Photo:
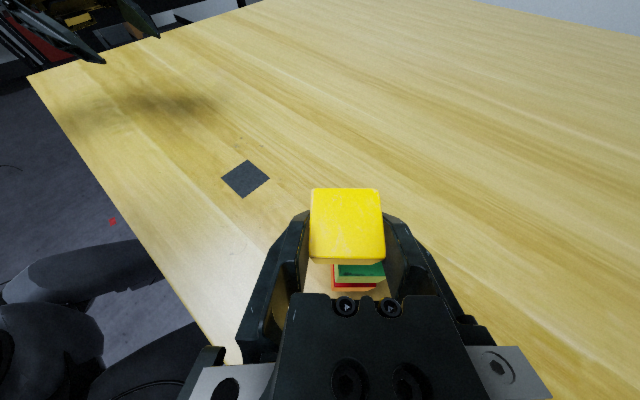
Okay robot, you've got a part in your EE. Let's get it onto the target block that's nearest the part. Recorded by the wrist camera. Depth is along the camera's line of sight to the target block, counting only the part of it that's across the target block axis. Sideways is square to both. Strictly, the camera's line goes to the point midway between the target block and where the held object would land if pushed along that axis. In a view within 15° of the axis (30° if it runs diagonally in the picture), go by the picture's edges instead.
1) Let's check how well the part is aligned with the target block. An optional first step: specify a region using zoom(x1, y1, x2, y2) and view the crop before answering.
zoom(260, 130, 420, 290)
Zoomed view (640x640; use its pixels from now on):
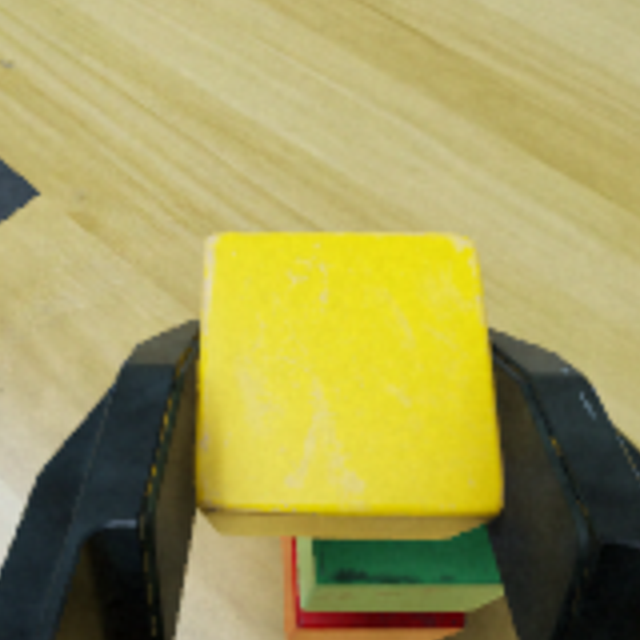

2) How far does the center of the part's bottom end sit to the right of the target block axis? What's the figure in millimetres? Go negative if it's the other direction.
-18.3

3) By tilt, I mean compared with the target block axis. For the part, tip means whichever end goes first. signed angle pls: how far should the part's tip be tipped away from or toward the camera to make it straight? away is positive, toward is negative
-8°

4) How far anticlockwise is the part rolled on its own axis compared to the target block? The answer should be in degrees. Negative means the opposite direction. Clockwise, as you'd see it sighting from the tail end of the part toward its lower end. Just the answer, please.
-1

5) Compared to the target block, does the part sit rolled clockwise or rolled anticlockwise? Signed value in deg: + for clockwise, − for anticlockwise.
1

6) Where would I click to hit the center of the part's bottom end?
x=327, y=424

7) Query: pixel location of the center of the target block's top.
x=410, y=477

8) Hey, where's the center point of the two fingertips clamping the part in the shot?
x=335, y=333

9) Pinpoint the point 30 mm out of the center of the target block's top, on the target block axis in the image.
x=446, y=425

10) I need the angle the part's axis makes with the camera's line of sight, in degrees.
13

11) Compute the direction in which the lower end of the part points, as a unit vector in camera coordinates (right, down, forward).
[0.04, 0.39, 0.92]

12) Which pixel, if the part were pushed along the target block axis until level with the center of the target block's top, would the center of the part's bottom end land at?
x=318, y=452
